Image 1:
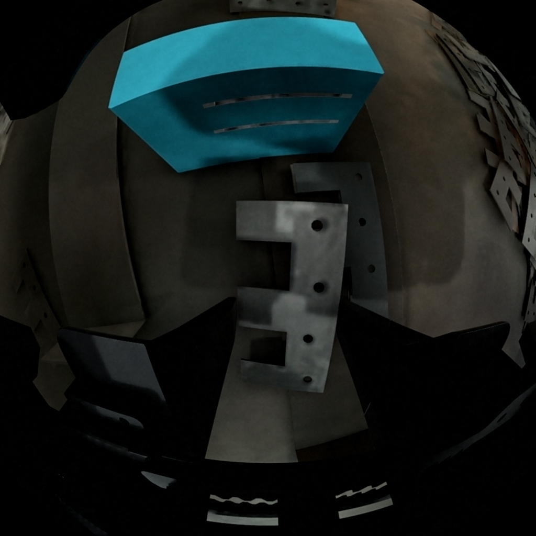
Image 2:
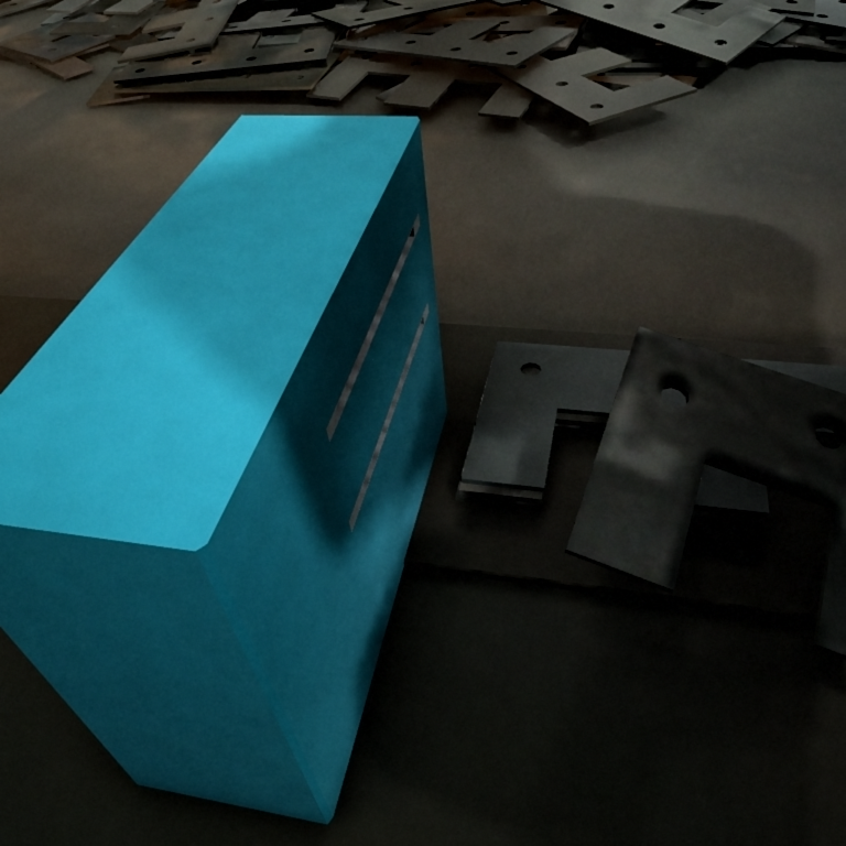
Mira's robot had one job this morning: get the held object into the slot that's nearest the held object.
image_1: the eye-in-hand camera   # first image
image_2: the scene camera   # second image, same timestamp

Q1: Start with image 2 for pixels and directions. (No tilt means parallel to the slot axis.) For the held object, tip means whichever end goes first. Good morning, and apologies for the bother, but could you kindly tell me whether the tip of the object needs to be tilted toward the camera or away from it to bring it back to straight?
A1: Away
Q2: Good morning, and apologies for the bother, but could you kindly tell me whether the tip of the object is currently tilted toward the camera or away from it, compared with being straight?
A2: Toward
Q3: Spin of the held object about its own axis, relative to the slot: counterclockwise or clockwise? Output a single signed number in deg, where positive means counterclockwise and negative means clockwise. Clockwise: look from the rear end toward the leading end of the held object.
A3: 13
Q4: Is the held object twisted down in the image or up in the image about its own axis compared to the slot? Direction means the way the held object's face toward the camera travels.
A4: down
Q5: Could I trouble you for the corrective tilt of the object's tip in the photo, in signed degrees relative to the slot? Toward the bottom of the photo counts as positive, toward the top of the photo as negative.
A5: +15°
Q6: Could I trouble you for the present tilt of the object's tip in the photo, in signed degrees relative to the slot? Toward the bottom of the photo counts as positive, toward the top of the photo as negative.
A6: -15°
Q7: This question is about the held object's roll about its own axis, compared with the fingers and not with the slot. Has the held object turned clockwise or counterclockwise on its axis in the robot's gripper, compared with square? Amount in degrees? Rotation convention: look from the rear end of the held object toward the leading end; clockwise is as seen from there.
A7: counterclockwise, 12°
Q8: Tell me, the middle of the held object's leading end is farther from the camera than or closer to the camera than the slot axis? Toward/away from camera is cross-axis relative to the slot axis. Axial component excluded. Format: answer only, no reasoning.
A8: farther
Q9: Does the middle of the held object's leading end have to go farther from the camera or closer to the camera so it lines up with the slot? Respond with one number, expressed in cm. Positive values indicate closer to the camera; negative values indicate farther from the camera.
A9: 0.25
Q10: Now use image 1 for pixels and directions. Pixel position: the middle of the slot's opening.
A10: [277, 123]
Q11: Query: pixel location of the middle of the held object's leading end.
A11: [290, 201]
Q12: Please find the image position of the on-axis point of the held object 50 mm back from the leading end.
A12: [286, 309]
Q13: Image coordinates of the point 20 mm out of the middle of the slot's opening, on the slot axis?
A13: [284, 160]
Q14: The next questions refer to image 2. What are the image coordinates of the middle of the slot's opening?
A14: [394, 401]
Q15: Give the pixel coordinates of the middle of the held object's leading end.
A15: [604, 430]
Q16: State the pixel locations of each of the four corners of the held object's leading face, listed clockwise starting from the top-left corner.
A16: [638, 325], [566, 549], [564, 552], [636, 330]
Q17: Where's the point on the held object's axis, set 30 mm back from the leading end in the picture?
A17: [774, 490]
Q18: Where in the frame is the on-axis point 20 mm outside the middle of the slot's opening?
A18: [503, 411]
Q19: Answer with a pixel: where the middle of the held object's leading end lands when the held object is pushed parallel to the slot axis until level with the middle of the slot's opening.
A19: [397, 411]
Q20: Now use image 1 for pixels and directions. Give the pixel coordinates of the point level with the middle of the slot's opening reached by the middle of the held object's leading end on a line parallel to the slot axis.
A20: [278, 126]
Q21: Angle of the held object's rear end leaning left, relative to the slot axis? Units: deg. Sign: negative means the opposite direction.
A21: 10
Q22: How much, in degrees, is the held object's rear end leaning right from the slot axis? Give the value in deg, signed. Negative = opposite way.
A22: -10
